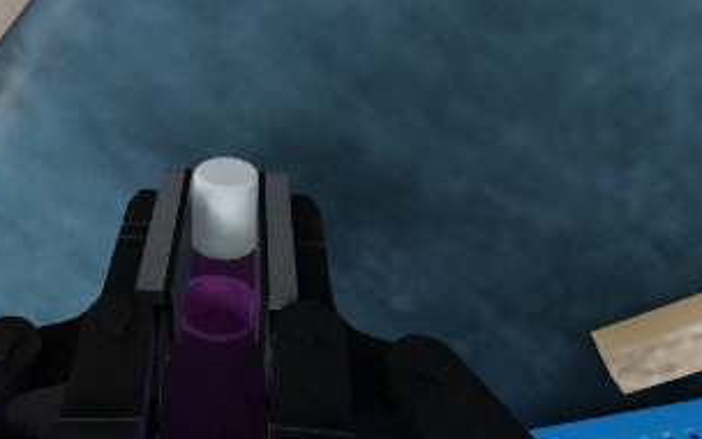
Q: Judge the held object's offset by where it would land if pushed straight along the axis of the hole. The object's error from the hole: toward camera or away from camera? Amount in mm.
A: Toward camera, 3 mm.
